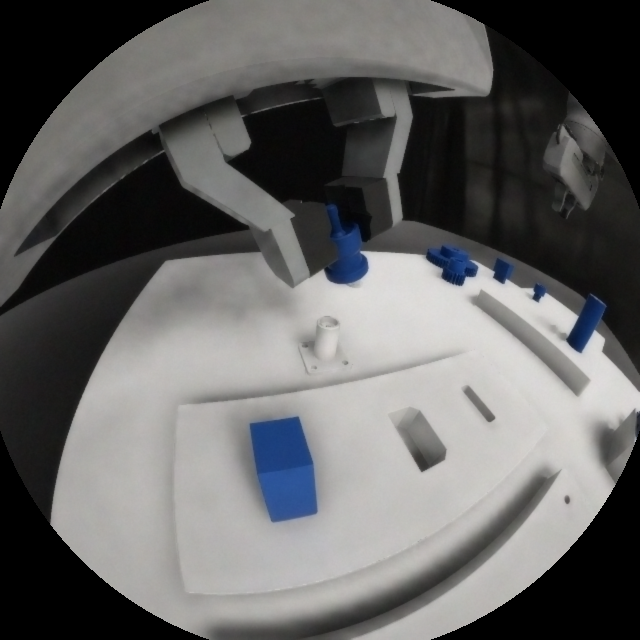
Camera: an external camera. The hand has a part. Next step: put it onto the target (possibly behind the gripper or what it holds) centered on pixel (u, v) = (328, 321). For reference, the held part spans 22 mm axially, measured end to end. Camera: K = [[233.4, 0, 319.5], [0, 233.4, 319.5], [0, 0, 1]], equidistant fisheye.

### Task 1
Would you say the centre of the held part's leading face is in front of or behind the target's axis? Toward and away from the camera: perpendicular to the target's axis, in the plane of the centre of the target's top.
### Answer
Behind
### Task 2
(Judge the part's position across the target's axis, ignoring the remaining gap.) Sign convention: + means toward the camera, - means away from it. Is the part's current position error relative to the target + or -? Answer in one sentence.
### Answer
The error is -.
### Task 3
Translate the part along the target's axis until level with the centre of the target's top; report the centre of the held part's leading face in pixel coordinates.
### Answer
(339, 318)
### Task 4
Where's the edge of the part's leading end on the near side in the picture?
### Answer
(347, 284)
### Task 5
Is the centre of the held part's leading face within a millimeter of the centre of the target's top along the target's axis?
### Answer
No
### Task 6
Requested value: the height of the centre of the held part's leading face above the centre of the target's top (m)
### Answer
0.018 m
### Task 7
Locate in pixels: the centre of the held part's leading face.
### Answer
(347, 271)
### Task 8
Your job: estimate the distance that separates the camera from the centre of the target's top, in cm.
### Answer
8.1 cm
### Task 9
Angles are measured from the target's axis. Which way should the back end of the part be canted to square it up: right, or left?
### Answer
It should be canted right.
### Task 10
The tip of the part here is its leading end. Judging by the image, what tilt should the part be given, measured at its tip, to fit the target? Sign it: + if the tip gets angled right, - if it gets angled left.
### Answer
-19°
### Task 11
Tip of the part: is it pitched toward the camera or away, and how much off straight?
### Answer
Away, 15°
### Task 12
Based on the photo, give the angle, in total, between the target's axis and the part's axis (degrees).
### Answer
24°
